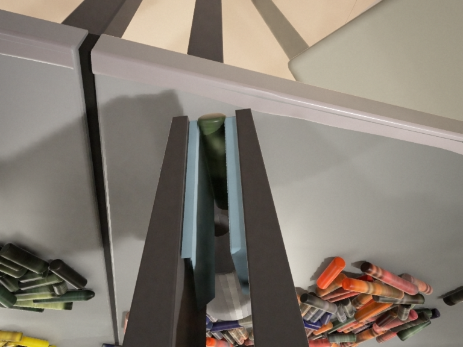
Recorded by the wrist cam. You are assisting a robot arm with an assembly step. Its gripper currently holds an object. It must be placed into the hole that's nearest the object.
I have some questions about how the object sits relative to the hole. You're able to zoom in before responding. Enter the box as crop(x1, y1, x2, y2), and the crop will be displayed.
crop(180, 120, 320, 260)
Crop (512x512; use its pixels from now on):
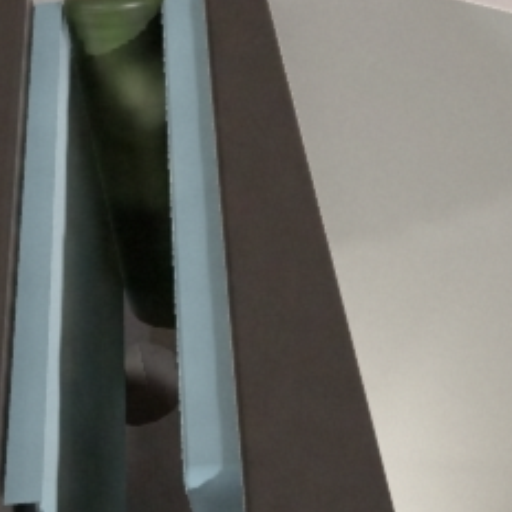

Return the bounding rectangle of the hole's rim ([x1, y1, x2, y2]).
[89, 342, 187, 426]

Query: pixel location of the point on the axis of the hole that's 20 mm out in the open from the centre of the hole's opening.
(106, 249)

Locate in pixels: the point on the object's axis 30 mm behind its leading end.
(123, 29)

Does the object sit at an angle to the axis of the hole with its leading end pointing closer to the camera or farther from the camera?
Closer

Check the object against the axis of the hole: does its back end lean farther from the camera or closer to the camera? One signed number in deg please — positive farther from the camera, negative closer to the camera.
8

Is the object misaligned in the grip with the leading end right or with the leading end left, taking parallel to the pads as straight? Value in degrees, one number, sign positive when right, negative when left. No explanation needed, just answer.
0

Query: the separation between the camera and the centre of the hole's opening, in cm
10.5 cm

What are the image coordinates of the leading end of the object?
(174, 309)

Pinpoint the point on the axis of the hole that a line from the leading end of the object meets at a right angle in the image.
(126, 335)

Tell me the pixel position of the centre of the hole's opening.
(138, 383)

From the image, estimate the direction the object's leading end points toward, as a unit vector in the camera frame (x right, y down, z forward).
[0.12, 0.77, 0.62]

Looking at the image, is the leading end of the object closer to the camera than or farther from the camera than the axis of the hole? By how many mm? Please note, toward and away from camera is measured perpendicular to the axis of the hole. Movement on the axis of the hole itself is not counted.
Farther, 1.7 mm

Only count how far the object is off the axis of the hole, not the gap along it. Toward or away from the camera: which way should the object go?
Toward the camera

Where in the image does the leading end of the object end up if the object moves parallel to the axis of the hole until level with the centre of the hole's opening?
(183, 358)

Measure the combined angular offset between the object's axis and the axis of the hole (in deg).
8°
